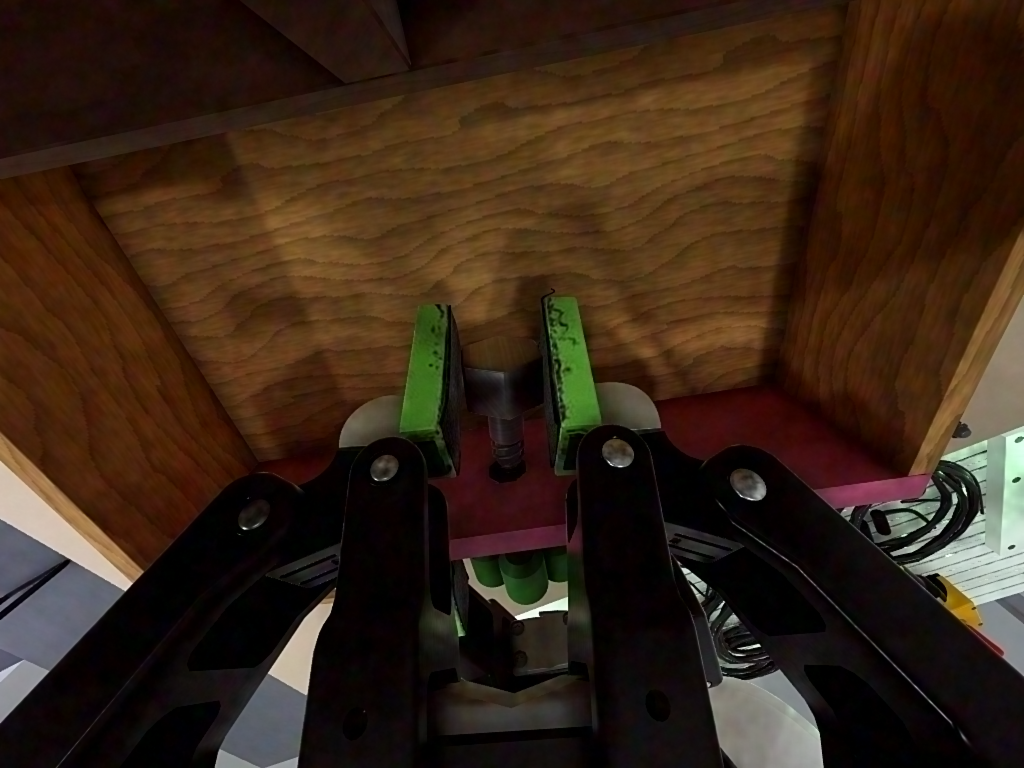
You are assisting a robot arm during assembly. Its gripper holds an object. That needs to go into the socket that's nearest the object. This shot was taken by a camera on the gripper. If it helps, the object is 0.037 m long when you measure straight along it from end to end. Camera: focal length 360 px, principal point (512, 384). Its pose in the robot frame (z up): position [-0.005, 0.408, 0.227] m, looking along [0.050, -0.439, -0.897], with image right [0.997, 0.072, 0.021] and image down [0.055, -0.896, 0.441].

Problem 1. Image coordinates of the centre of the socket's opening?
(507, 467)
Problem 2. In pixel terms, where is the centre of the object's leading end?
(509, 463)
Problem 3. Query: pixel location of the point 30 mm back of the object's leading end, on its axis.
(502, 375)
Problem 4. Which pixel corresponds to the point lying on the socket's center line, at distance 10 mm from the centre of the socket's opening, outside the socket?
(501, 441)
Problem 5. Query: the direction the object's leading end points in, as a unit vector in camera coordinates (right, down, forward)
[0.06, 0.87, 0.48]
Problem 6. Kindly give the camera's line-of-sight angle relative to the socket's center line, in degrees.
50 degrees
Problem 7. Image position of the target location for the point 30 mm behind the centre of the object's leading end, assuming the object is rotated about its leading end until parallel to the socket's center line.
(489, 375)
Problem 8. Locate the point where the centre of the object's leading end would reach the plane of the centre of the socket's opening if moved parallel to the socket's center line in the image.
(510, 469)
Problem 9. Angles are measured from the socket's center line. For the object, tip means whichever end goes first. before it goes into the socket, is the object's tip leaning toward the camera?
no
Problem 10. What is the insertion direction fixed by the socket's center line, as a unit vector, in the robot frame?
[0.24, -0.97, -0.03]
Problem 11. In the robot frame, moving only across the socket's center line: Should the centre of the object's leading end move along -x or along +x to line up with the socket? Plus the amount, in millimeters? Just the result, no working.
-x, 1 mm
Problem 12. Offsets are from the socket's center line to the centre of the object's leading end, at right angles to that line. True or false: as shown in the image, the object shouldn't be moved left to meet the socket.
False
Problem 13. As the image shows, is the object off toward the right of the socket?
Yes
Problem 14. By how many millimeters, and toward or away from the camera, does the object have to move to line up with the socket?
2 mm away from the camera.
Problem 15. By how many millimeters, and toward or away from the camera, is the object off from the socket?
2 mm toward the camera.
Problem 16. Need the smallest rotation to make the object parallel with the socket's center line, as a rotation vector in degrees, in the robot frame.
[-1, 0, 6]
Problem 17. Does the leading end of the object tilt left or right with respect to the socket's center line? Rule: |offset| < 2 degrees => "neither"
Left
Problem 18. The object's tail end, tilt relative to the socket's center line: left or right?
Right
